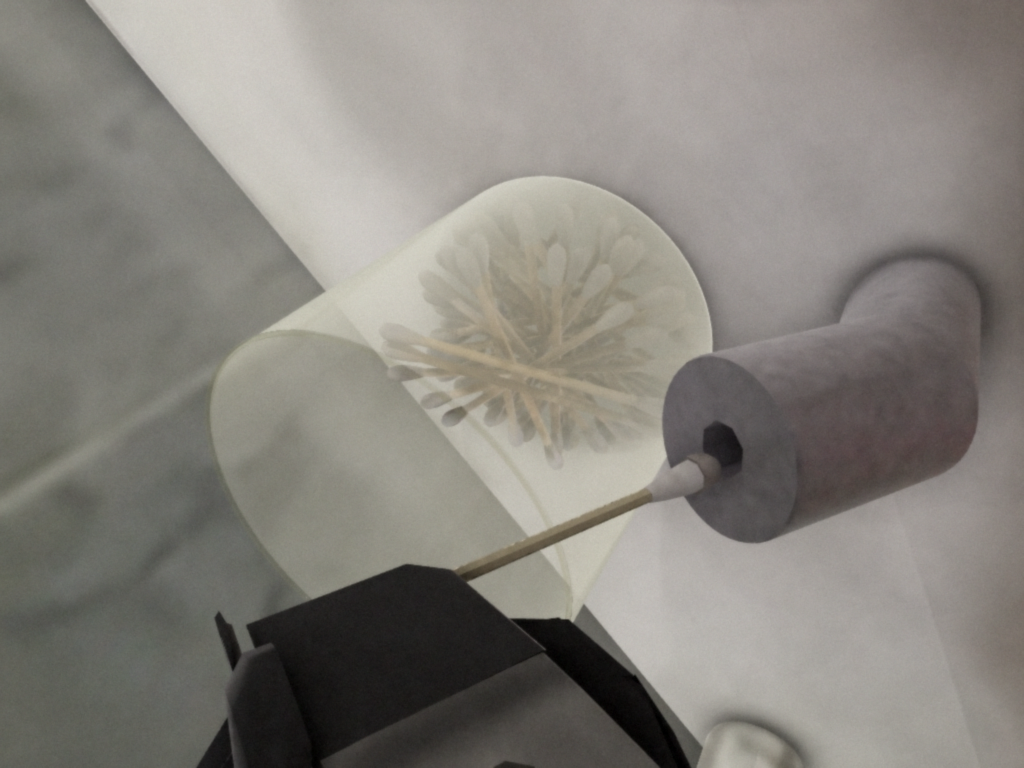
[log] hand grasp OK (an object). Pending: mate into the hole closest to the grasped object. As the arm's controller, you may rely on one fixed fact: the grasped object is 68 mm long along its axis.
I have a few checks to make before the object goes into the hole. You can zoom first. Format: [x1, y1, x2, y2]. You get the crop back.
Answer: [540, 370, 810, 640]
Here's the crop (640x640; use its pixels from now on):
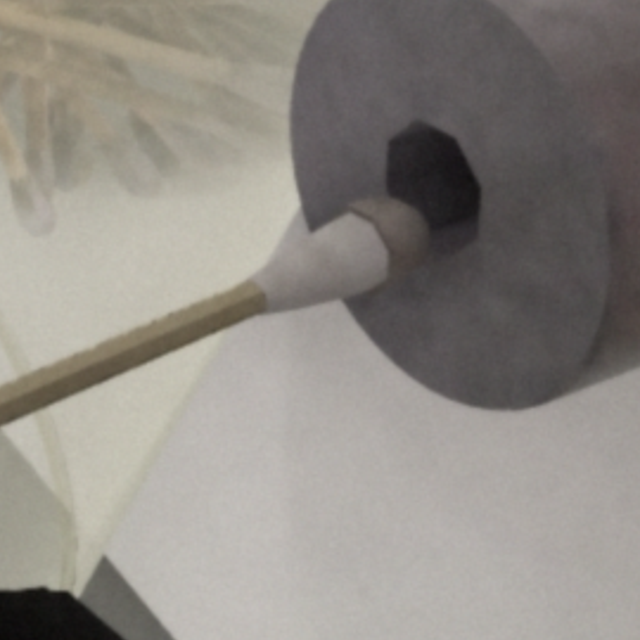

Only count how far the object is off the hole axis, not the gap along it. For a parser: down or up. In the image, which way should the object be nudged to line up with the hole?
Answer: up

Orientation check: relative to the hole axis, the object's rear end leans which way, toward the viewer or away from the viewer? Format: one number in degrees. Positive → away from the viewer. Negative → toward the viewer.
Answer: -1.5

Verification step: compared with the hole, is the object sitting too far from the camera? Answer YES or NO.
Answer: YES

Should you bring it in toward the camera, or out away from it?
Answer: In toward the camera

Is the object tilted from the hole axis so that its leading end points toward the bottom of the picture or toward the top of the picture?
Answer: up

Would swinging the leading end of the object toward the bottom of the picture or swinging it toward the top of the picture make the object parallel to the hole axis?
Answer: down

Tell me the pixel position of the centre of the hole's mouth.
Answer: [431, 188]

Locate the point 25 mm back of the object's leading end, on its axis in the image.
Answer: [86, 368]

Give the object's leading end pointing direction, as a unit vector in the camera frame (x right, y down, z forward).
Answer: [0.85, -0.26, 0.45]

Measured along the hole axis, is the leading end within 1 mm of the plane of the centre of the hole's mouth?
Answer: yes

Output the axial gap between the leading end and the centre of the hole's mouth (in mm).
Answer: 0.9 mm

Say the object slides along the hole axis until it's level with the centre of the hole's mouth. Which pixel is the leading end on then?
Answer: [427, 223]

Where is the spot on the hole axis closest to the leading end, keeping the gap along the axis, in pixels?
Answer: [420, 192]
